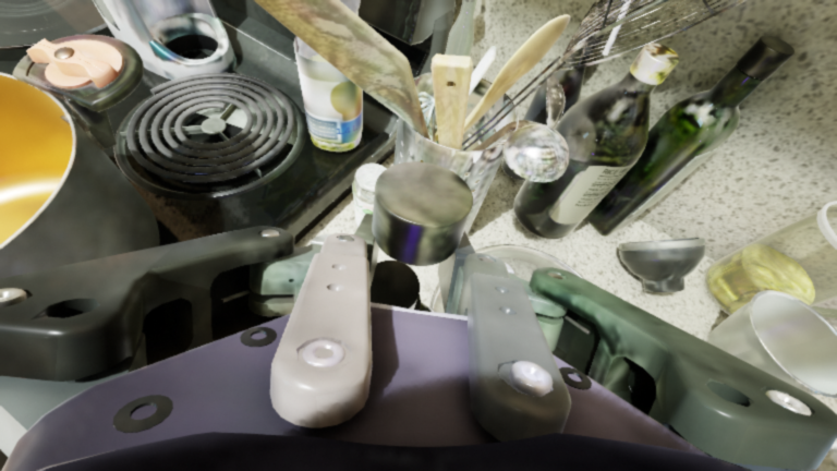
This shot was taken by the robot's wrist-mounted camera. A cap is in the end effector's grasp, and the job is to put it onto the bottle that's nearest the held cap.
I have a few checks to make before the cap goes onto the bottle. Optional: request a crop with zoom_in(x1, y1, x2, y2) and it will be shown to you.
zoom_in(330, 170, 500, 340)
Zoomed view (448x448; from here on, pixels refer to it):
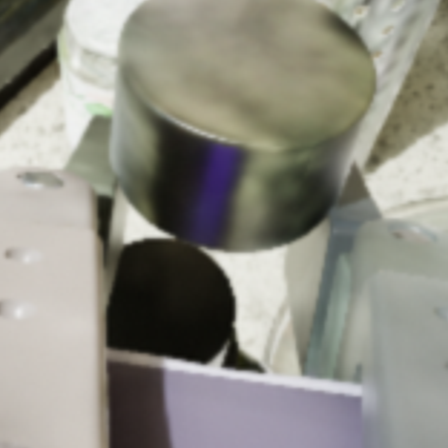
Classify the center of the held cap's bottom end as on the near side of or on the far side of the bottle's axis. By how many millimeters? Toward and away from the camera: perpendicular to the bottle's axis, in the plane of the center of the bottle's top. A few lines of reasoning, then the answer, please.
Lower end at (226, 166), bottle at (160, 303)
Gap along the axis ≈ 36.7 mm
Pushed straight on, it lands at (198, 285)
Its miss has a component of 25.2 px to the far side
Scale that way ≈ 5.68 px/mm
Offset = 25.2 / 5.68 = 4.4 mm
Final answer: 4.4 mm to the far side
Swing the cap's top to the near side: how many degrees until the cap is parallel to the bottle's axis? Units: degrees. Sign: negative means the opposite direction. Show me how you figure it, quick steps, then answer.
Lower end at (226, 166)
10 mm back along its center line: (237, 110)
If it were straight, that would be at (236, 122)
The difference has a component of 13.5 px to the far side
At about 6.69 px/mm, that's 13.5 / 6.69 = 2.0 mm
Its top leans asin(2.0 / 10) = 12° that way, so its lower end points to the near side
Final answer: 12
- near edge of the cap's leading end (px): (210, 255)
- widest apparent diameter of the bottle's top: 154 px
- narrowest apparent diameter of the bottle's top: 140 px
